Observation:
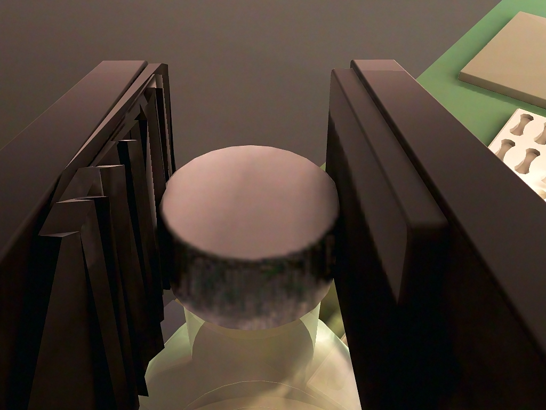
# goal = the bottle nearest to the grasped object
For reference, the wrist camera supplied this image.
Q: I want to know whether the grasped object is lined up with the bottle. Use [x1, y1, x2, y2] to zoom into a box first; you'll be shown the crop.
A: [130, 170, 370, 410]
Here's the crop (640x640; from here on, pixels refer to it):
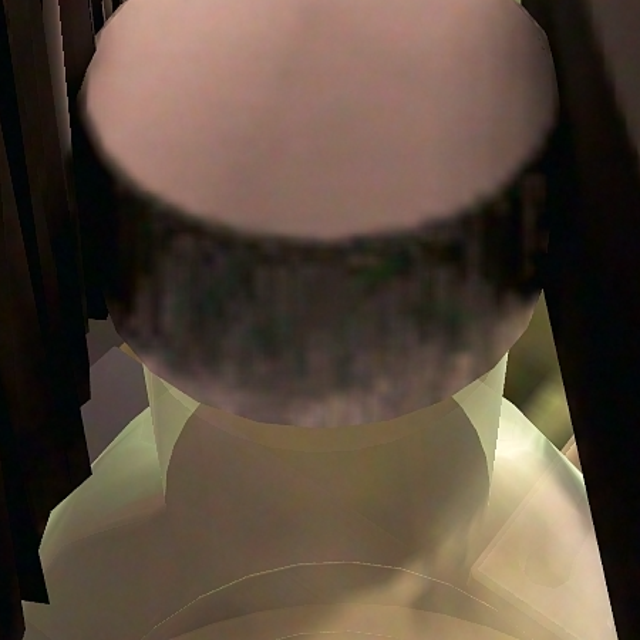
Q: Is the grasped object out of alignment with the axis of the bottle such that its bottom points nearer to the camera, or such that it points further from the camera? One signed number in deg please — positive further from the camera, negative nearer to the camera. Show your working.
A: If it were straight, the grasped object would be seen about 40° from end-on
It's seen about 43° from end-on
Its upper end leans 43 - 40 = 3° further from the camera, so its bottom points nearer to the camera
Final answer: -3
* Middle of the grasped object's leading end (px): (323, 255)
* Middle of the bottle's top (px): (324, 288)
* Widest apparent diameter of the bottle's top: 380 px
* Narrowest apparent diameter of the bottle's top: 297 px
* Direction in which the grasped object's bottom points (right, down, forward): [-0.02, 0.76, 0.65]
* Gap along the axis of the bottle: 3.1 mm
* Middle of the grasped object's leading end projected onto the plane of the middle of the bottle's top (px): (323, 290)
